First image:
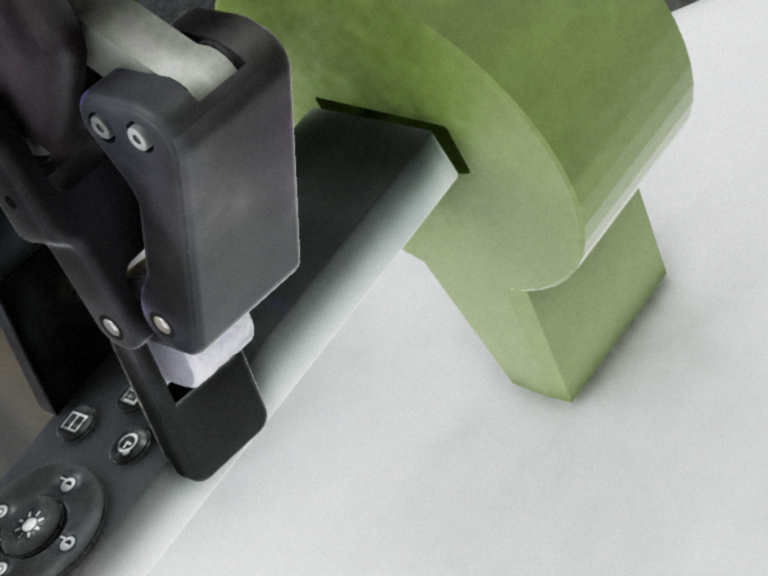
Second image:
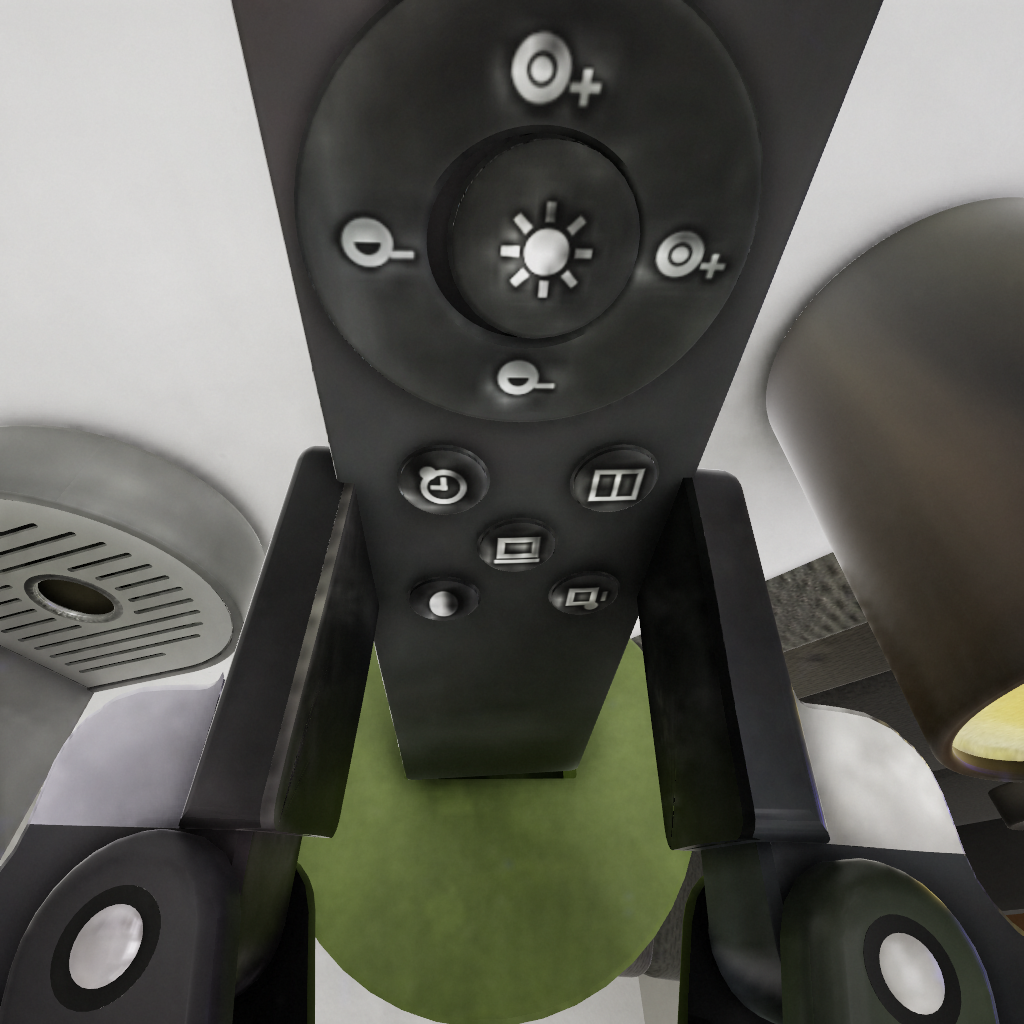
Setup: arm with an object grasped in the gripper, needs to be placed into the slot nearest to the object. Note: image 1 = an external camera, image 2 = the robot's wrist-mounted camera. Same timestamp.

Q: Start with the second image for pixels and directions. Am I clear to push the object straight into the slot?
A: Not yet. Twist the object 3° clockwise, as seen from its rear end. Then slide it straight in.

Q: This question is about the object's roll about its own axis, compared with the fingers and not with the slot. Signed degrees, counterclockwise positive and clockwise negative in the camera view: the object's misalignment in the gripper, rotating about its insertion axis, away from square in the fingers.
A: 5°

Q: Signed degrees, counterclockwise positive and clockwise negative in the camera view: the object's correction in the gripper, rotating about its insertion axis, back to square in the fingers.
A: -5°

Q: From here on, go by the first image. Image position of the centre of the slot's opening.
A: [392, 137]

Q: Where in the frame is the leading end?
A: [386, 141]

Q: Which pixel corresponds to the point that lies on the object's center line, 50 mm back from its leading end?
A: [247, 313]

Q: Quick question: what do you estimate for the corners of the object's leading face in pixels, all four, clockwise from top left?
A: [311, 105], [434, 129], [465, 178], [342, 152]

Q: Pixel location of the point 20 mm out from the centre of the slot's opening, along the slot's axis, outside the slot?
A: [338, 203]

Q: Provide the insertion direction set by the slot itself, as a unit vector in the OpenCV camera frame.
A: [0.58, -0.72, 0.38]

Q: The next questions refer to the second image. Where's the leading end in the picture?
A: [491, 742]

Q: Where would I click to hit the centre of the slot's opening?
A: [491, 743]

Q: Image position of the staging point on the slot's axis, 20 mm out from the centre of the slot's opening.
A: [493, 707]

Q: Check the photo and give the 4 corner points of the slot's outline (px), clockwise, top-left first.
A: [410, 711], [570, 711], [577, 778], [403, 779]

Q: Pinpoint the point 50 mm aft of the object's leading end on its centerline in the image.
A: [502, 623]

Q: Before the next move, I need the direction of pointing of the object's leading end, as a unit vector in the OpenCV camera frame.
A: [-0.06, 0.71, 0.70]

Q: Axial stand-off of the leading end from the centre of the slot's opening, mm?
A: 1.8 mm

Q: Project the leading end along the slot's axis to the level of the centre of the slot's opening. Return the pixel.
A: [491, 745]

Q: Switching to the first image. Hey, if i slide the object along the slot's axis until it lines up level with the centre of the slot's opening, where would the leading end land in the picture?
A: [391, 135]
